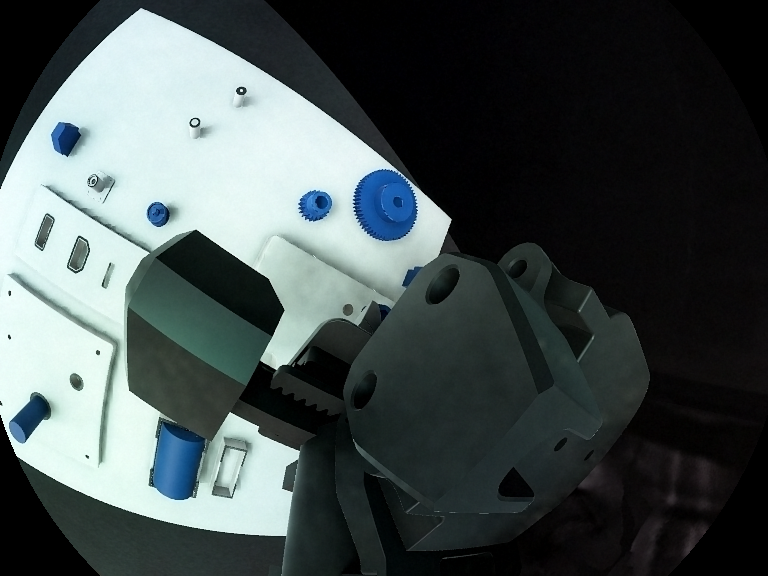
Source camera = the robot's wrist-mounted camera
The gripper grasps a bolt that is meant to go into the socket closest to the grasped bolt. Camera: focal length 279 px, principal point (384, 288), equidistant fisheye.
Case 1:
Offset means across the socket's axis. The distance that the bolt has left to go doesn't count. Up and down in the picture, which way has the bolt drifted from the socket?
Up
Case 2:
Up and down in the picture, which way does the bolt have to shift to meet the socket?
Down
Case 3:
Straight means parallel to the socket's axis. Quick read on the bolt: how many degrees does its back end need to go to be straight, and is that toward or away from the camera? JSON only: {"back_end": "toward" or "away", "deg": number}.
{"back_end": "away", "deg": 13}
